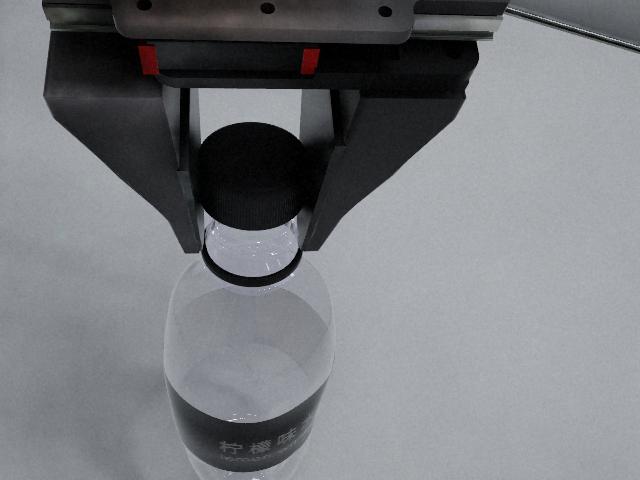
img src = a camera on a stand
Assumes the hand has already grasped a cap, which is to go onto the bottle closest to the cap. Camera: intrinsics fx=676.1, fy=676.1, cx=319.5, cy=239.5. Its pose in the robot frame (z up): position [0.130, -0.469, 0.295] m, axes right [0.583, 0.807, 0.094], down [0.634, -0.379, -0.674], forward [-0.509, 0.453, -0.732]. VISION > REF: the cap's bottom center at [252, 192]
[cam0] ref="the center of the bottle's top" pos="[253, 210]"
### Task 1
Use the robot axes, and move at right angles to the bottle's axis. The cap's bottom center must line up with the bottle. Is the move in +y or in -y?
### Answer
-y
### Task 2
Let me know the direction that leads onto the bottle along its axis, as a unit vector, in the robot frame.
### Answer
[0.00, 0.00, -1.00]
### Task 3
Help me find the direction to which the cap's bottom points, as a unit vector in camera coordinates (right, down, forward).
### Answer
[-0.09, 0.67, 0.73]
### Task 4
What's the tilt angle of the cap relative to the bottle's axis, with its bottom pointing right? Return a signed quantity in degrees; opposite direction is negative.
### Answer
0
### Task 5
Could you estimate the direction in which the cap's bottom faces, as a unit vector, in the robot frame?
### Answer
[0.00, 0.00, -1.00]
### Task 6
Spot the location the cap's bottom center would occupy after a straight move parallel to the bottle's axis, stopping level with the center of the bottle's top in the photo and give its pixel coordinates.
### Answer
[252, 206]
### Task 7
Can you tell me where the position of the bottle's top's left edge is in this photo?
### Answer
[209, 209]
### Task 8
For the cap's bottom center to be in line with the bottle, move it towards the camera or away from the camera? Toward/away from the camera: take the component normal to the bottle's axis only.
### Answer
towards
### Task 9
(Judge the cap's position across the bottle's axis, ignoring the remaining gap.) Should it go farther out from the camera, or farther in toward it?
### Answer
Farther in toward the camera, 1.8 mm.
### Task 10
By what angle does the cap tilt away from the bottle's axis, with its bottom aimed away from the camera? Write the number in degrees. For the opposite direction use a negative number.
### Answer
0
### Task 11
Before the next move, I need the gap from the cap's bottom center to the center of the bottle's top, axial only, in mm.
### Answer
5.4 mm
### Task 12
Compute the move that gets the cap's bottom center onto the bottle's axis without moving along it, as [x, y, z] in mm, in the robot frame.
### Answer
[1.8, -0.6, 0.0]
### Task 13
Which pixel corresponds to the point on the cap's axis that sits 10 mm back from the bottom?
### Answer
[253, 165]
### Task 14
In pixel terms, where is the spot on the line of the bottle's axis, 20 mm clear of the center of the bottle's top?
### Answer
[255, 157]
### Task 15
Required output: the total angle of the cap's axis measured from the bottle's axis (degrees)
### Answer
0°
